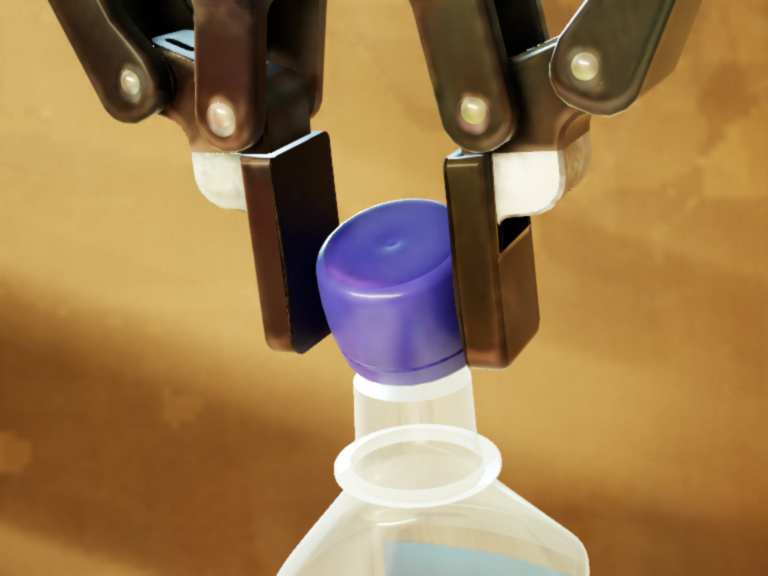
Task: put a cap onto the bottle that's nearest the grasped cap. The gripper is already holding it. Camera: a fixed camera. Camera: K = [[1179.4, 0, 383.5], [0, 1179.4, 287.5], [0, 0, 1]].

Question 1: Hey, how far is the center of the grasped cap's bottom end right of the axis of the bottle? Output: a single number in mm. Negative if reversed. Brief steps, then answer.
Bottom at [419, 332], bottle at [412, 376]
Gap along the axis ≈ 9.3 mm
Pushed straight on, it lands at [422, 377]
Its miss has a component of 9.8 px right
Scale that way ≈ 5.18 px/mm
Offset = 9.8 / 5.18 = 1.9 mm
Answer: +1.9
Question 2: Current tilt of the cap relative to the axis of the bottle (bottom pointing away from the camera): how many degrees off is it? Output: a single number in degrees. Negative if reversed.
+20
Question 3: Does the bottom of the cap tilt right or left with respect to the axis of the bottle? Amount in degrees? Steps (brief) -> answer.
Bottom at [419, 332]
20 mm back along its center line: [394, 251]
If it were straight, that would be at [412, 231]
The difference has a component of 19.9 px left
At about 5.49 px/mm, that's 19.9 / 5.49 = 3.6 mm
Its tail end leans asin(3.6 / 20) = 10° that way, so its bottom points right
Answer: 10° right
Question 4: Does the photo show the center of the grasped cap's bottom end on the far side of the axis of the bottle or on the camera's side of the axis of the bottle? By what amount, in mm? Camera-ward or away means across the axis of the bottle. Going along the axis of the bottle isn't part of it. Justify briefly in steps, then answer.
Bottom at [419, 332], bottle at [412, 376]
Gap along the axis ≈ 9.3 mm
Pushed straight on, it lands at [422, 377]
Its miss has a component of 1.6 px towards the camera
Scale that way ≈ 2.05 px/mm
Offset = 1.6 / 2.05 = 0.8 mm
Answer: 0.8 mm to the camera's side
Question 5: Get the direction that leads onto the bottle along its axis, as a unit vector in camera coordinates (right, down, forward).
[0.07, 0.94, 0.32]
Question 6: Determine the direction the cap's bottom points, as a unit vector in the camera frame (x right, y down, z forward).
[0.24, 0.75, 0.61]
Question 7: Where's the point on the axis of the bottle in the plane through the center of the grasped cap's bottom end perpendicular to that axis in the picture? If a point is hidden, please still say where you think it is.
[409, 331]
